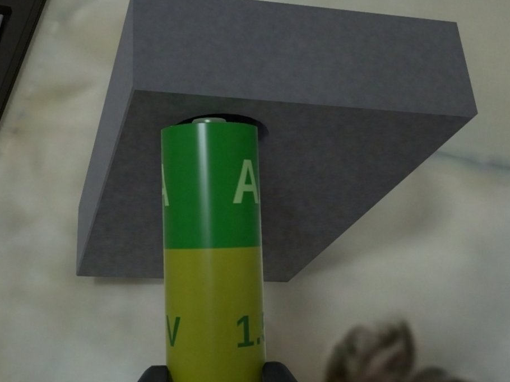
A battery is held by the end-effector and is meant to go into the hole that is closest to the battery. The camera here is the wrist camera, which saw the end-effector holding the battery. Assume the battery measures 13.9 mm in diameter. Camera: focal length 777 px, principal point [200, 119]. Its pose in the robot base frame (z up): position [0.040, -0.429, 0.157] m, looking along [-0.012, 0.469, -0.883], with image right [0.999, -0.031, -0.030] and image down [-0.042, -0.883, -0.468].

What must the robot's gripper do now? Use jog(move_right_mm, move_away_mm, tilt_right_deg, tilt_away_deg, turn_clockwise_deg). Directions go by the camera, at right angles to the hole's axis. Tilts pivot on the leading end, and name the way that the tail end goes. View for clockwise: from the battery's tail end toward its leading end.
jog(1.1, 12.9, 1, -20, 0)
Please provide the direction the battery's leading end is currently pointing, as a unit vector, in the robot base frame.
[0.01, 0.94, 0.34]
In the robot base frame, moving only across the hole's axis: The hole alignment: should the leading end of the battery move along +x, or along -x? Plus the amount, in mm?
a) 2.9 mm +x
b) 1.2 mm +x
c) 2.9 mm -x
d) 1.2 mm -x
b
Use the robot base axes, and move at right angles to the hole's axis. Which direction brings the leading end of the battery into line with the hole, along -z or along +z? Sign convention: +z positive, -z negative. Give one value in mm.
-12.9
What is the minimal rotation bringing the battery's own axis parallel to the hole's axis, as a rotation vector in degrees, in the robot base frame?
[-20, 0, 1]
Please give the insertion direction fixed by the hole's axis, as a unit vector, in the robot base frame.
[-0.01, 1.00, 0.00]
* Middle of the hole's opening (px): [217, 138]
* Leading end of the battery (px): [208, 119]
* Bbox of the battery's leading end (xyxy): [160, 112, 256, 126]
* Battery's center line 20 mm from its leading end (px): [213, 259]
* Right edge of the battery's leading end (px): [257, 118]
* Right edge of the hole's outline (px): [269, 135]
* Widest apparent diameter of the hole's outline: 104 px
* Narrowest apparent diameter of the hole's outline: 46 px
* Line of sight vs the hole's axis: 63°
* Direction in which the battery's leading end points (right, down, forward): [-0.03, -0.99, 0.14]
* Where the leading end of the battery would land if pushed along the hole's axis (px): [207, 99]
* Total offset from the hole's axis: 12.9 mm
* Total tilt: 20°
